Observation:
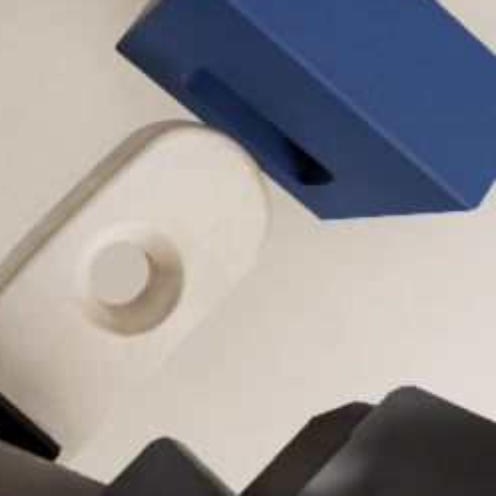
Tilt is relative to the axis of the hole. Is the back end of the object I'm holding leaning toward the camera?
No.

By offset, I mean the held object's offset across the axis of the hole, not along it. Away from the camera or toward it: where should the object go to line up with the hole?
Away from it

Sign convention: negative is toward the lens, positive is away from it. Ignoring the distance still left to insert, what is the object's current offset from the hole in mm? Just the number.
-2.2

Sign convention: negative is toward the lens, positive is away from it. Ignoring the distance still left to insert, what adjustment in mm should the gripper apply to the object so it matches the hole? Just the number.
2.2

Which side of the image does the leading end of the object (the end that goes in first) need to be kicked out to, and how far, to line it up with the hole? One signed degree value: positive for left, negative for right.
9°

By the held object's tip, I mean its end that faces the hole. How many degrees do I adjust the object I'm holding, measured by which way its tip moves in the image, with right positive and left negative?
-9°
